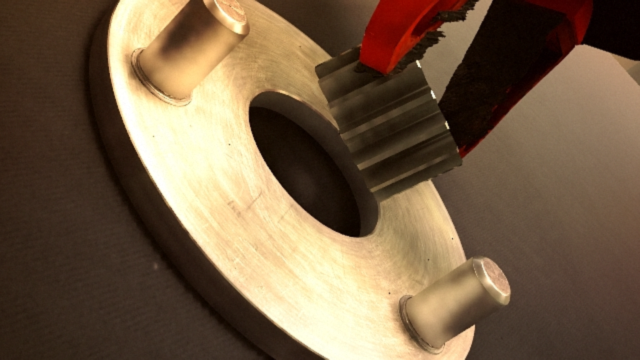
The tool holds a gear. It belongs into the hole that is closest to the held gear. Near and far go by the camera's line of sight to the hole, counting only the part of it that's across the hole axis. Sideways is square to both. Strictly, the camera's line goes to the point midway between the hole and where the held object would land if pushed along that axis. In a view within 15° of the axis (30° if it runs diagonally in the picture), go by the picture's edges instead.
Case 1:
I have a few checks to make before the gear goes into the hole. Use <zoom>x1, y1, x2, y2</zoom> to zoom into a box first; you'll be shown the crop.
<zoom>160, 0, 510, 350</zoom>
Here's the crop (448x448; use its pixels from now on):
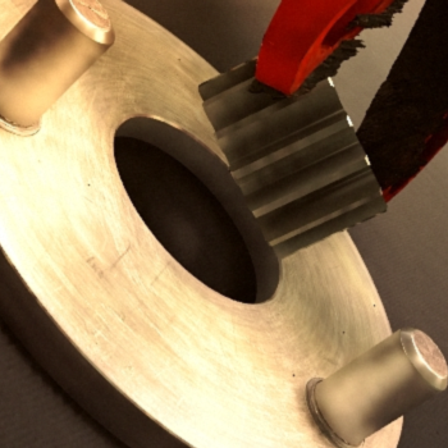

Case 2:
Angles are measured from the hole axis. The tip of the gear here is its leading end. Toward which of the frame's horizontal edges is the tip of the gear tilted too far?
Toward the top edge

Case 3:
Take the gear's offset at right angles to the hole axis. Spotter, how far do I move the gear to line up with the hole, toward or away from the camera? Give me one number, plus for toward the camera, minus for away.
+1.3 mm

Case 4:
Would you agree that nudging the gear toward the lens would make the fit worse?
No

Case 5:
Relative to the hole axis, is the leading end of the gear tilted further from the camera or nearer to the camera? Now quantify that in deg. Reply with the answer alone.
Nearer, 18 degrees

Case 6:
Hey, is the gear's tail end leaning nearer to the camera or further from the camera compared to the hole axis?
Further

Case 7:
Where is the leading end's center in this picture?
x=240, y=172

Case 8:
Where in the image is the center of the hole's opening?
x=202, y=205

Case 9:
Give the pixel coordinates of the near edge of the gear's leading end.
x=236, y=186

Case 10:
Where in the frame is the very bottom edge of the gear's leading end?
x=281, y=260

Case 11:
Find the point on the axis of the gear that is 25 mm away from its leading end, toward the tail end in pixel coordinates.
x=345, y=122

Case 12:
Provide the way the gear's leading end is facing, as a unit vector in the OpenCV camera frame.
[-0.90, 0.42, 0.14]

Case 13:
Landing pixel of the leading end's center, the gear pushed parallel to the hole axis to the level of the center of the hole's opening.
x=203, y=203

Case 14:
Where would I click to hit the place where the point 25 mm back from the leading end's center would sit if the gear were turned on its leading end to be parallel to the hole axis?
x=326, y=100
